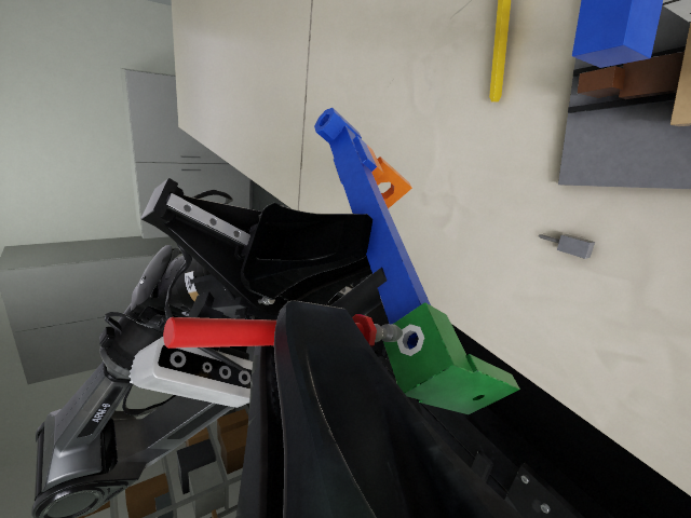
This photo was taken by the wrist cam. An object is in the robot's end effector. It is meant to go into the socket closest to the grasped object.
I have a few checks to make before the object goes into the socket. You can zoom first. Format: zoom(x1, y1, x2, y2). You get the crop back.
zoom(340, 270, 450, 380)
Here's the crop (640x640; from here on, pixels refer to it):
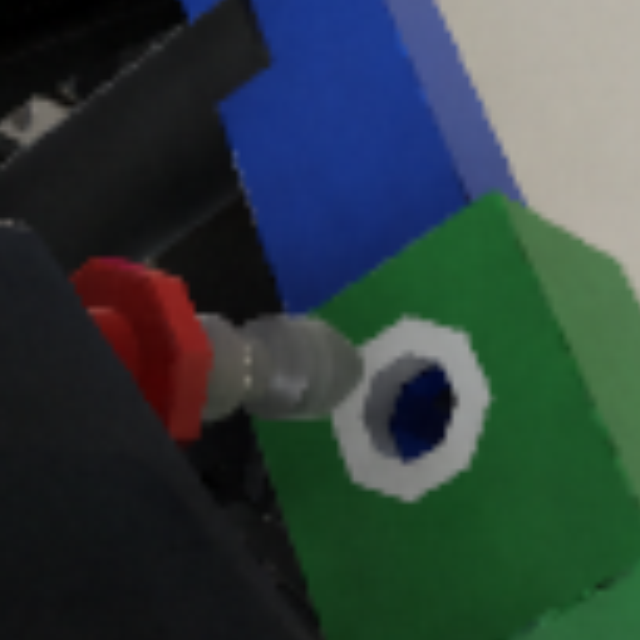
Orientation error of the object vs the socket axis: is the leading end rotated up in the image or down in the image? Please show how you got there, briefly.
Leading end at (345, 368)
10 mm back along its center line: (238, 368)
If it were straight, that would be at (247, 324)
The difference has a component of 43.9 px down in the image
At about 17.44 px/mm, that's 43.9 / 17.44 = 2.5 mm
Its tail end leans asin(2.5 / 10) = 14° that way, so its leading end points up in the image
=> up
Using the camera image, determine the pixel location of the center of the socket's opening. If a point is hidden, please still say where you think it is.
(409, 407)
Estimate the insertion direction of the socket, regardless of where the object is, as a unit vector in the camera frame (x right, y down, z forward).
[0.66, 0.39, 0.64]
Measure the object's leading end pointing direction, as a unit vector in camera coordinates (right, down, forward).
[0.72, 0.14, 0.68]
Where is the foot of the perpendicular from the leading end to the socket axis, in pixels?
(344, 378)
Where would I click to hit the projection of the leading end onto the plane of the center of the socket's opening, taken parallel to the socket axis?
(411, 397)
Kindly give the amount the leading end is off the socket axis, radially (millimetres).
0.7 mm
